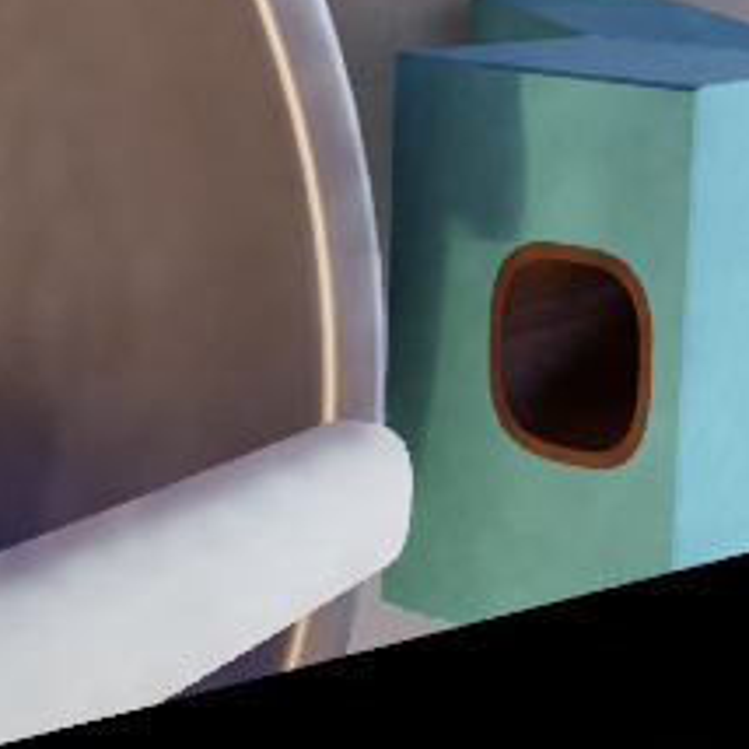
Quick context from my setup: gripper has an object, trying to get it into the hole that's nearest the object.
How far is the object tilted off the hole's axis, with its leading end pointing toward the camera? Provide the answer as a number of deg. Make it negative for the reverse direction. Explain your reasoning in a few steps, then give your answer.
If it were straight, the object would be seen about 44° from end-on
It's seen about 27° from end-on
Its back end leans 44 - 27 = 17° toward the camera, so its leading end points away from the camera
Answer: -17
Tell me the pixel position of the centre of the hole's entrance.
[568, 355]
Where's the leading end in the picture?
[362, 491]
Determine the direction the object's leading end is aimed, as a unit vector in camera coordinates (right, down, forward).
[0.33, -0.06, 0.94]
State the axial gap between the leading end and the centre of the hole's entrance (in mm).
30.5 mm
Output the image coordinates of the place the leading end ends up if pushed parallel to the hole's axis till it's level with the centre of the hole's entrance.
[593, 413]
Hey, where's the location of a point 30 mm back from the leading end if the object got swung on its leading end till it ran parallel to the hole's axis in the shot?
[53, 594]
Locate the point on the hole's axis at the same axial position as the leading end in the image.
[334, 422]
